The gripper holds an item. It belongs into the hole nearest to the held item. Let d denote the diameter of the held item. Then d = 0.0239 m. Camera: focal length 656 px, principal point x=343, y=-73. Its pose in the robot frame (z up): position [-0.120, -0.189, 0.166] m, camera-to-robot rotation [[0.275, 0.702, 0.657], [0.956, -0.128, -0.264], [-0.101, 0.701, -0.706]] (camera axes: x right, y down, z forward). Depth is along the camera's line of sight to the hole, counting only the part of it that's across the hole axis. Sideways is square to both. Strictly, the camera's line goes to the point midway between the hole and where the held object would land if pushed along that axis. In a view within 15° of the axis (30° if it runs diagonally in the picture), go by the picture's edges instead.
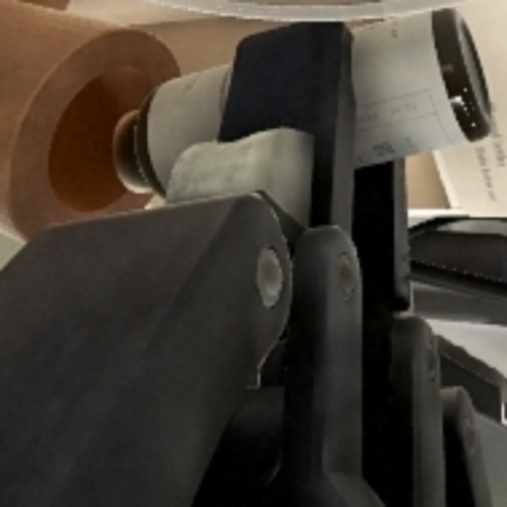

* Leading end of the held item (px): x=138, y=151
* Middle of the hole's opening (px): x=109, y=138
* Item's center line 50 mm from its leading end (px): x=368, y=94
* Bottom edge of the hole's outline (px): x=77, y=212
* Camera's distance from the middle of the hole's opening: 15.0 cm
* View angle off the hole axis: 47.4 deg
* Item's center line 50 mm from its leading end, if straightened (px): x=358, y=228
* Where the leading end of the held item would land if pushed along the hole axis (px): x=111, y=141
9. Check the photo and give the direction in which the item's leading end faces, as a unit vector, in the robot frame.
[0.13, -0.98, 0.12]
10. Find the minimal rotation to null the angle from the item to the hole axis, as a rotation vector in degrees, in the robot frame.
[25, 2, -7]
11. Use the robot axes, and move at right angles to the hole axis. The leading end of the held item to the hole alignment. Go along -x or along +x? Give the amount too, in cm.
-x, 0.1 cm
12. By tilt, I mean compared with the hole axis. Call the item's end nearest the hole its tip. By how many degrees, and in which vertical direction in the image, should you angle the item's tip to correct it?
25.7° up
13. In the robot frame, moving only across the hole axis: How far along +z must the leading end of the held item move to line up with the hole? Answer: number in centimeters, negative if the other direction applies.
0.0
